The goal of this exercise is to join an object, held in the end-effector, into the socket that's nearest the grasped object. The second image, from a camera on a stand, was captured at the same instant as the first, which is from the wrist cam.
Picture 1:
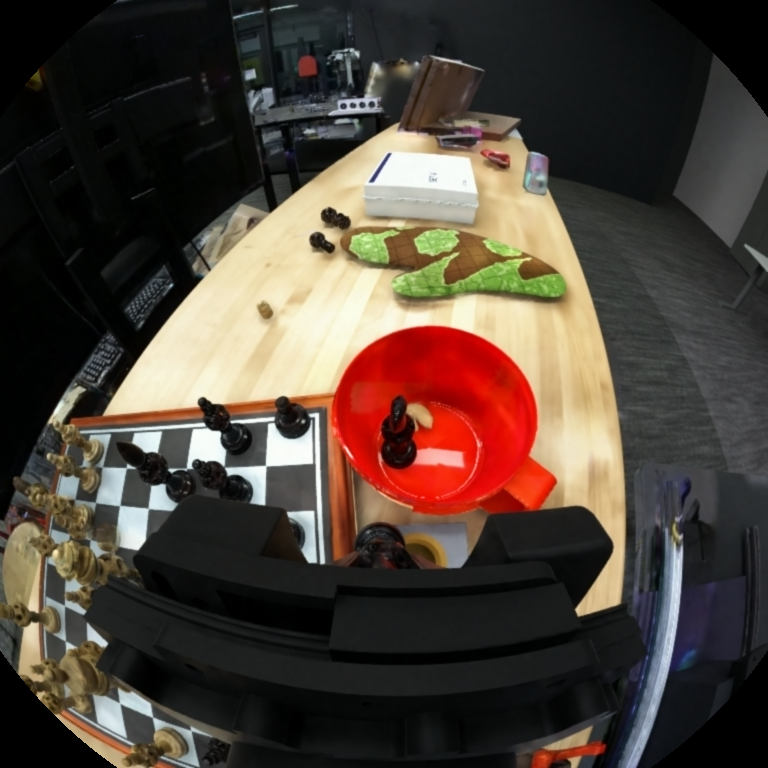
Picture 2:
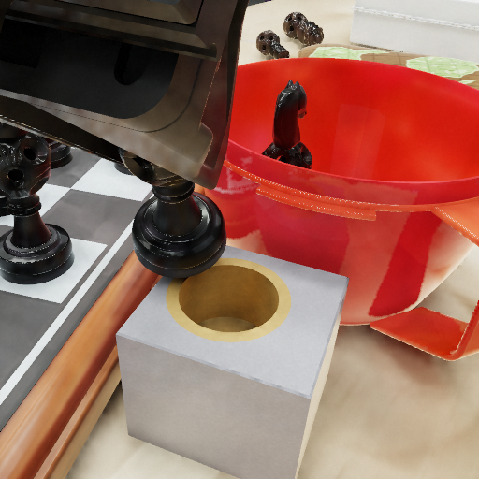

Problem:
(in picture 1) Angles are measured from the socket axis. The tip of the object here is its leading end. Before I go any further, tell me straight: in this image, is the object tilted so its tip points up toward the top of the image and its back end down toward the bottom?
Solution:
Yes
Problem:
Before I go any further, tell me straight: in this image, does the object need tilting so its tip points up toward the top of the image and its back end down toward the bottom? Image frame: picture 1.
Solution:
No
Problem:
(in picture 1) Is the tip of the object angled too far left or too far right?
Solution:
Too far left
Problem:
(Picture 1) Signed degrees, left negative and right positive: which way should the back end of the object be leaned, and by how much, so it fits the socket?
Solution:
-4.0°
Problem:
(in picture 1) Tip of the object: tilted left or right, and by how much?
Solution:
Left by 4.0°
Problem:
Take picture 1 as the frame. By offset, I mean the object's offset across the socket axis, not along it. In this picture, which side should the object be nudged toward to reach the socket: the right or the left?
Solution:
It should be nudged toward the right.
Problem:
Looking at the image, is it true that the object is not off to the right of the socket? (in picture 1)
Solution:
Yes
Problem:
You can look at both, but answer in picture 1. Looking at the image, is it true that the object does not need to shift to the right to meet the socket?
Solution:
No
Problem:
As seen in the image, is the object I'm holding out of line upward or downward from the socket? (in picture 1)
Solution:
upward
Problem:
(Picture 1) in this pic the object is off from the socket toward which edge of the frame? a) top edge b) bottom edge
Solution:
a
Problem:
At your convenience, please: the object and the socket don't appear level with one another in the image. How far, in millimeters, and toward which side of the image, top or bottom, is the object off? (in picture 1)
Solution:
Toward the top, 10 mm
